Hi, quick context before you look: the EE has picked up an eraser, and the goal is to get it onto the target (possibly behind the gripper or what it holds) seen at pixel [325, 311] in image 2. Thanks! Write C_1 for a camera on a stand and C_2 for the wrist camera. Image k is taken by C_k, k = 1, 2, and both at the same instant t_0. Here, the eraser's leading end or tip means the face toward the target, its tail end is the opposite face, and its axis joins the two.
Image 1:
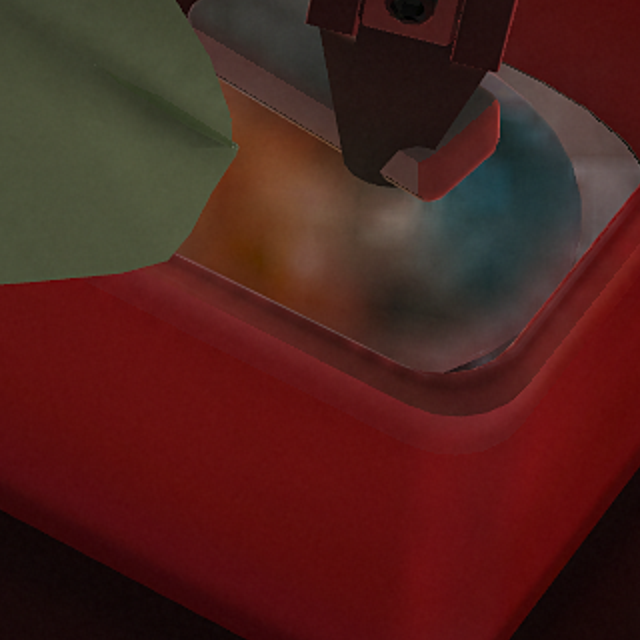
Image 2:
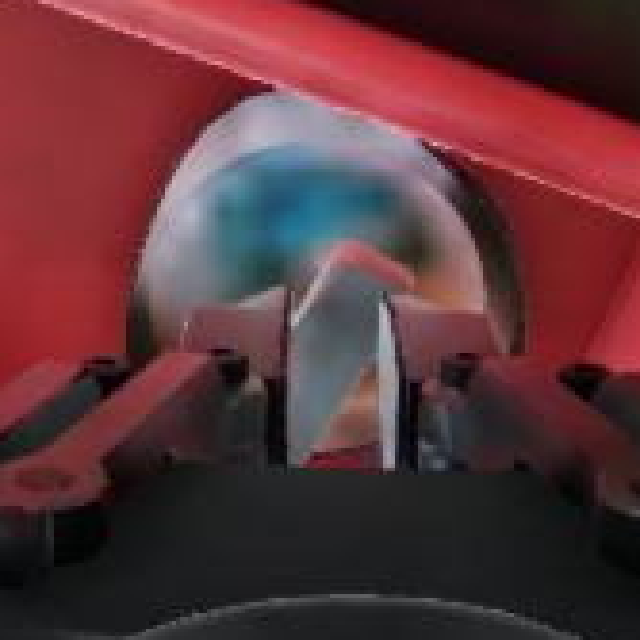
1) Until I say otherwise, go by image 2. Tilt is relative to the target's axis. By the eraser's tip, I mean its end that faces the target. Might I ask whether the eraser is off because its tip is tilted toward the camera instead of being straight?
Yes
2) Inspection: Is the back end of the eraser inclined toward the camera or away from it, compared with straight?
The back end is inclined 3° away from the camera.
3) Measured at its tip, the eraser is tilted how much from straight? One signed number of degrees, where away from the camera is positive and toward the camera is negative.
-3°
